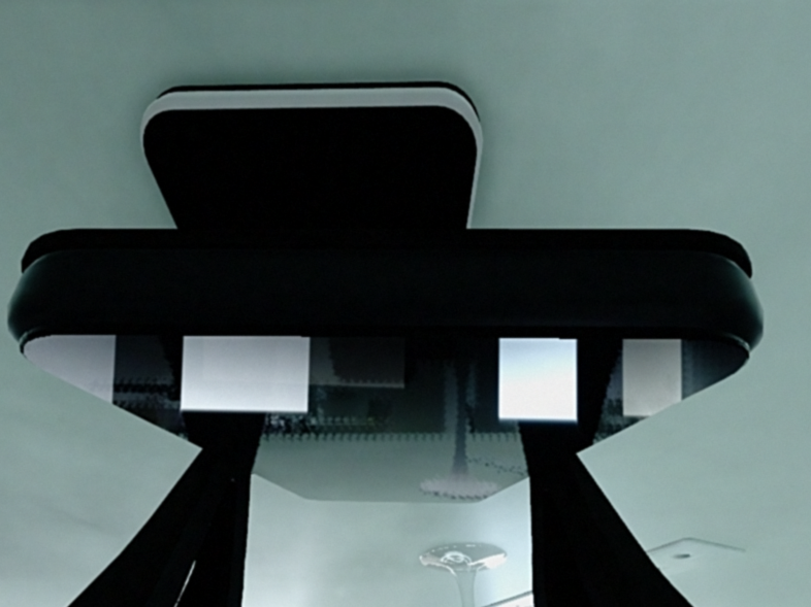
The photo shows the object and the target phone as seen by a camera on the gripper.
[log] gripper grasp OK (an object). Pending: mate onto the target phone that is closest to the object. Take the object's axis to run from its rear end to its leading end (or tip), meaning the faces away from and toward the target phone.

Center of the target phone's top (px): [343, 378]
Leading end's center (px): [389, 436]
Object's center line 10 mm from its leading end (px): [388, 471]
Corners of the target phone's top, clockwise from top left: [121, 109], [486, 103], [430, 482], [290, 481]
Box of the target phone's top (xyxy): [121, 103, 486, 482]
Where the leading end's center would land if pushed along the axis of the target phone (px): [390, 368]
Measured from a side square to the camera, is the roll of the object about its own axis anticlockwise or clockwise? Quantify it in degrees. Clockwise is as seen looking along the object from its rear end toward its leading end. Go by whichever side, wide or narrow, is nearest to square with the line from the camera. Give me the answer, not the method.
1° anticlockwise
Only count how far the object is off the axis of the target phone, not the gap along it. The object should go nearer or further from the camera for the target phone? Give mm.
Further, 6.2 mm.
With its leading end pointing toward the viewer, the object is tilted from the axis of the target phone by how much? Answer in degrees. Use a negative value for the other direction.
19
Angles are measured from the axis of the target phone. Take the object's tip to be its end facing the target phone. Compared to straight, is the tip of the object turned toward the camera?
Yes
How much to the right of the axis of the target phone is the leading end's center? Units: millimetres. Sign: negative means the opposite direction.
15.3
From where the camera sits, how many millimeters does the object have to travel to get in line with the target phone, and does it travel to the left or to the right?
15.3 mm, to the left
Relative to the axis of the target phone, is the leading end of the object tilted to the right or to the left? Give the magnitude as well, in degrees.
2° left
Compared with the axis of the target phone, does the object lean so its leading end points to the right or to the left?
Left
